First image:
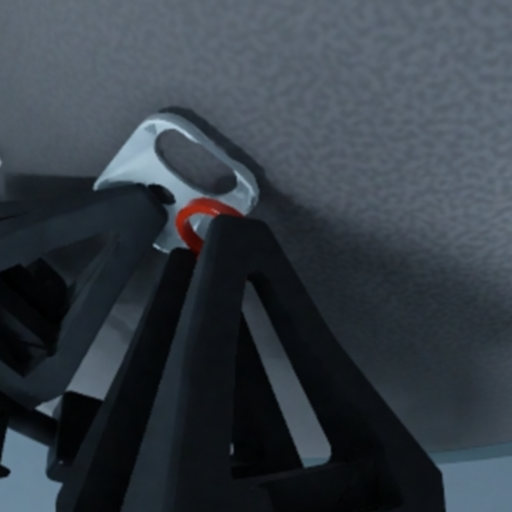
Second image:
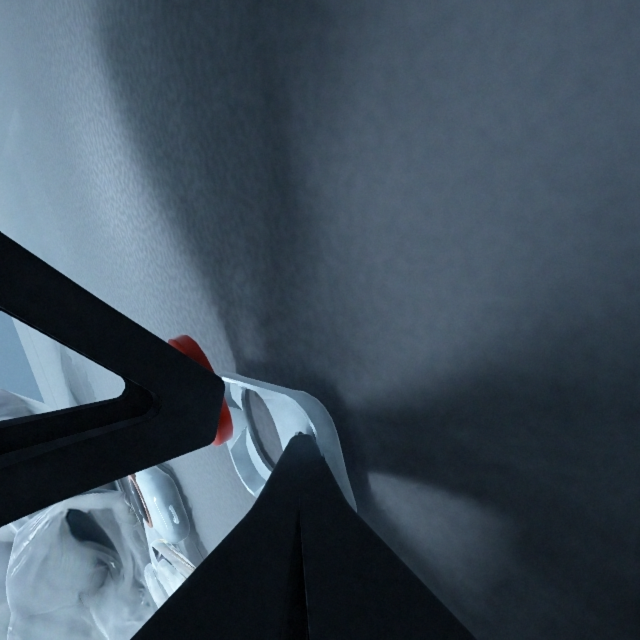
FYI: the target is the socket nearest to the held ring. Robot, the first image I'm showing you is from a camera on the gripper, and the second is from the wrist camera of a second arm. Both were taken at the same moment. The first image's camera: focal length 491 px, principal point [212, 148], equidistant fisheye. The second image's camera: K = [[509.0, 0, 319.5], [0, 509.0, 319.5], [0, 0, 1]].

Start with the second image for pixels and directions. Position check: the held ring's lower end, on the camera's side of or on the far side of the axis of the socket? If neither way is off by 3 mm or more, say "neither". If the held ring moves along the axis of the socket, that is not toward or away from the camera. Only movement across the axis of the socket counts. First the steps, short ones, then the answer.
The second image: leading end at [206, 386], socket at [269, 452]
The first image: leading end at [228, 236], socket at [166, 195]
Let g be the gap along the axis, d the offset away from the second image's camera, and s the offset downward in the second image
s ≈ -20.7 mm
In the second image it looks 6.6 mm out along the axis: 0.94 g + 0.35 d + 0.03 s = 6.6
In the first image it looks 0.2 mm out along the axis: 0.82 g - 0.56 d + 0.12 s = 0.2
Solving: g = 6.1 mm, d = 4.2 mm
Answer: far side

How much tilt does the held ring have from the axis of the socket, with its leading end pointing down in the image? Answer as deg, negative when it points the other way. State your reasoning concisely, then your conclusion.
Leading end at [206, 386]
10 mm back along its center line: [168, 405]
If it were straight, that would be at [168, 403]
The difference has a component of 2.3 px down in the image
At about 4.24 px/mm, that's 2.3 / 4.24 = 0.5 mm
Its back end leans asin(0.5 / 10) = 3° that way, so its leading end points up in the image
Answer: -3
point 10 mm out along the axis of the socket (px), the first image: [149, 221]
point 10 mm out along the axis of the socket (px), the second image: [232, 471]
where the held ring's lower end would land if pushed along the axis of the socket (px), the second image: [228, 377]
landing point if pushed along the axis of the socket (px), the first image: [236, 219]
